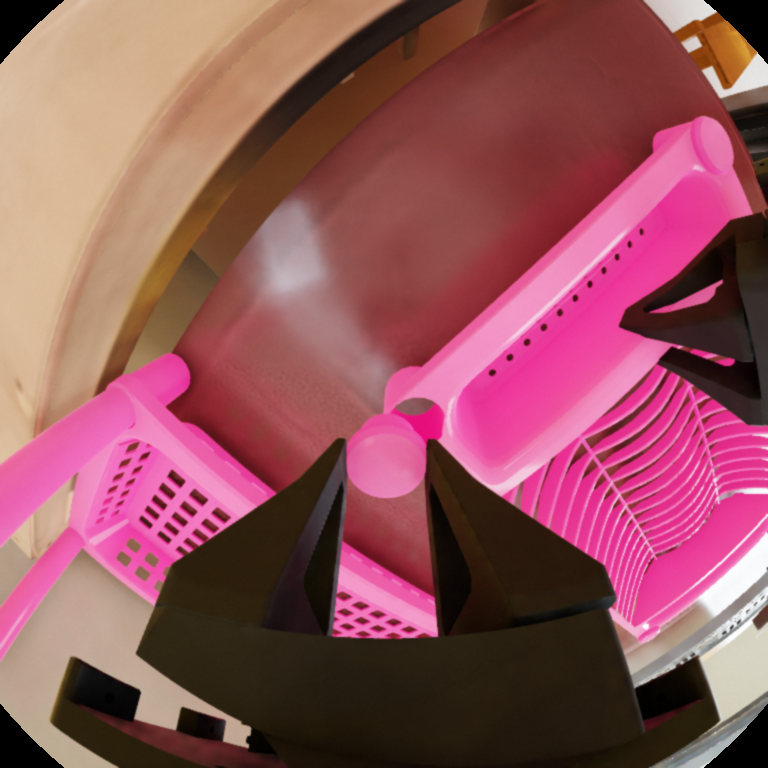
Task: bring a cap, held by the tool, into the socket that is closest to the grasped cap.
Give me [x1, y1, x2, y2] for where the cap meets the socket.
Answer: [290, 340, 470, 520]
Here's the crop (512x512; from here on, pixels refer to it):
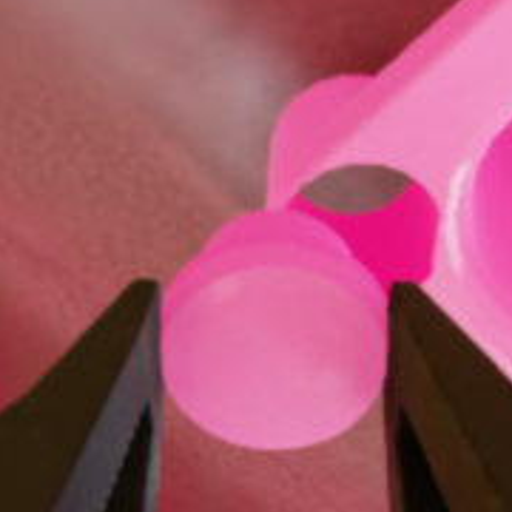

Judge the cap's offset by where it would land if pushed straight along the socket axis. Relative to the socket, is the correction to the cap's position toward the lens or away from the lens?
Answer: Toward the lens

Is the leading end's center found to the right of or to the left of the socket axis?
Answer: Left

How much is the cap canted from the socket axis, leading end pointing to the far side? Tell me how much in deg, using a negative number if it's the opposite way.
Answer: 0.8

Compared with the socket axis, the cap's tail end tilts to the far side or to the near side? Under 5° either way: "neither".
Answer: neither

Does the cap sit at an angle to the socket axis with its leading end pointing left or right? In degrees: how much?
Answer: 0.7° left

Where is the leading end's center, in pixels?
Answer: (276, 280)

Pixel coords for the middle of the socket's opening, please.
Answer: (361, 239)

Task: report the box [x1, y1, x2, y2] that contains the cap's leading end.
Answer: [196, 209, 356, 347]

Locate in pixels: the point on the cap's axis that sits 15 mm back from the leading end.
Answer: (274, 341)

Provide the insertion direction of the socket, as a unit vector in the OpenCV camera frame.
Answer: [0.03, -0.37, 0.93]

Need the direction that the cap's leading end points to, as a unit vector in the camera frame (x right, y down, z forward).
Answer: [0.02, -0.36, 0.93]

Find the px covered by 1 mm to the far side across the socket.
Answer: 6.1

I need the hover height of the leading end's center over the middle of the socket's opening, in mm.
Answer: 6.9

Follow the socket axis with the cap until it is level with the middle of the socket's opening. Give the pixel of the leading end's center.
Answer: (277, 256)

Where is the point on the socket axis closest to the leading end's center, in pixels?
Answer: (364, 264)

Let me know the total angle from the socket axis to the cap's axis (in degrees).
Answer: 1.1
